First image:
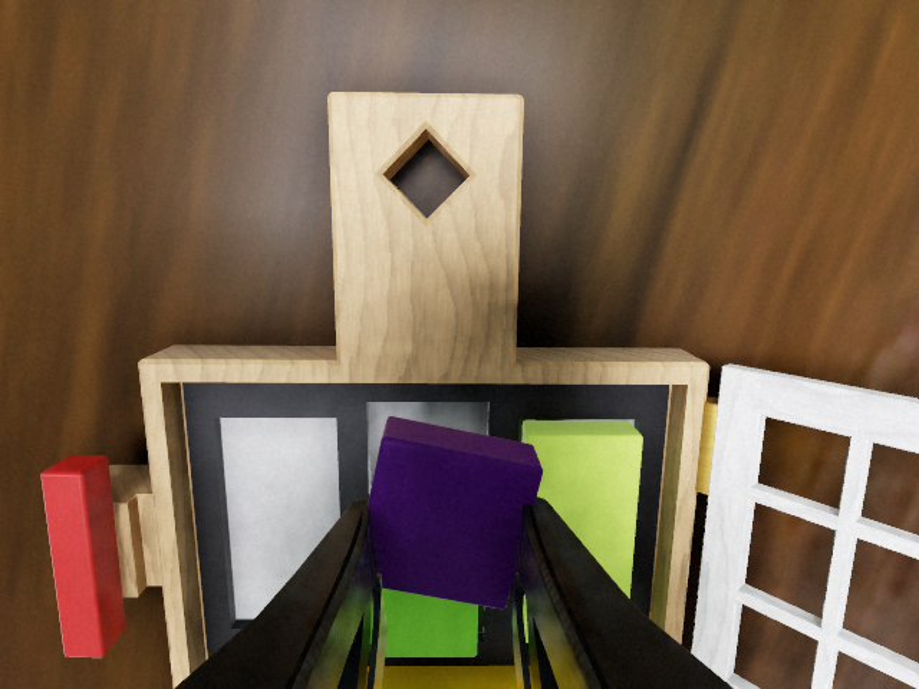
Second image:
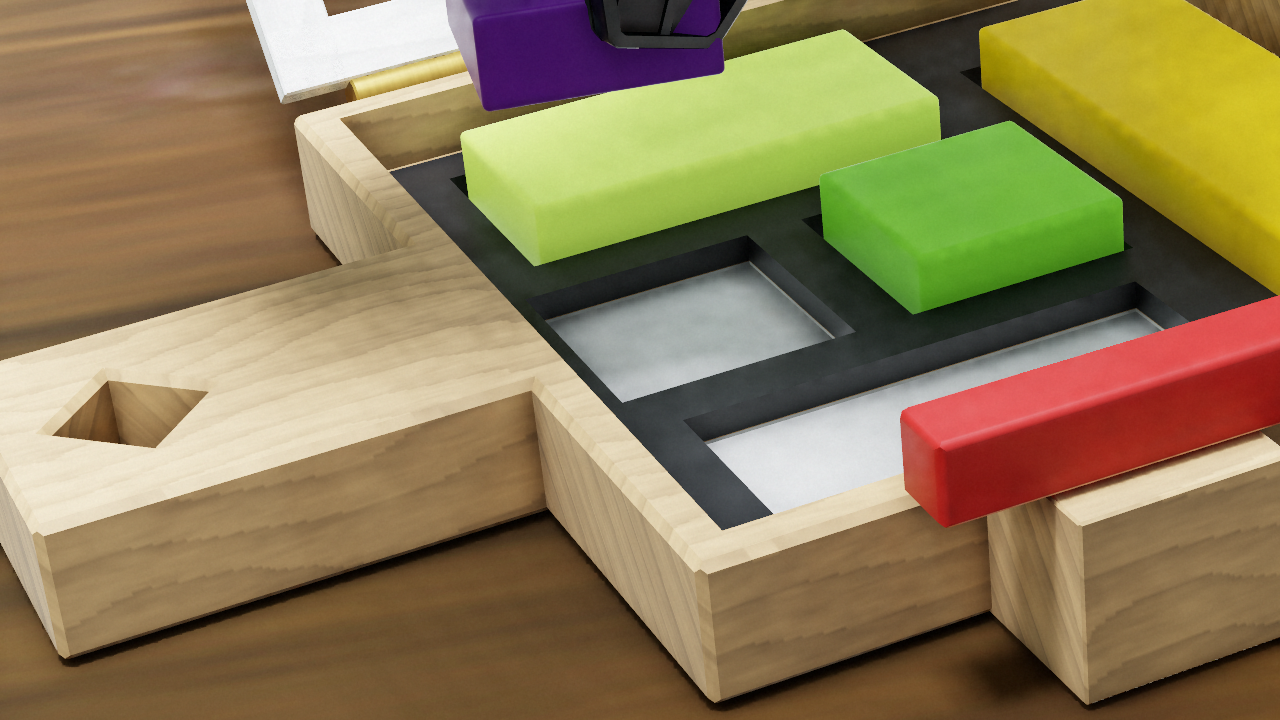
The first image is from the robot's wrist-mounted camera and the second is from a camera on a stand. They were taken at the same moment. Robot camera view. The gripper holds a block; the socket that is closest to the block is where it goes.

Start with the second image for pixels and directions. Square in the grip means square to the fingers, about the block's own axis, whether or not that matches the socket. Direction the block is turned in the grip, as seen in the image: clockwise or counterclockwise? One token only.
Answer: clockwise
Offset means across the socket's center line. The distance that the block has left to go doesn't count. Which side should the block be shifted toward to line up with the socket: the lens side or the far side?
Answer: the lens side
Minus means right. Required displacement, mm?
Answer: -8.6 mm
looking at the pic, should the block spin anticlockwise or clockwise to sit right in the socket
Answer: anticlockwise
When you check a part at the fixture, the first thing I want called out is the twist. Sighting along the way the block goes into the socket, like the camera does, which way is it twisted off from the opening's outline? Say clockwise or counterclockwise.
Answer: clockwise
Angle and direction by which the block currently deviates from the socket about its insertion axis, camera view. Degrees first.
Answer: 12° clockwise
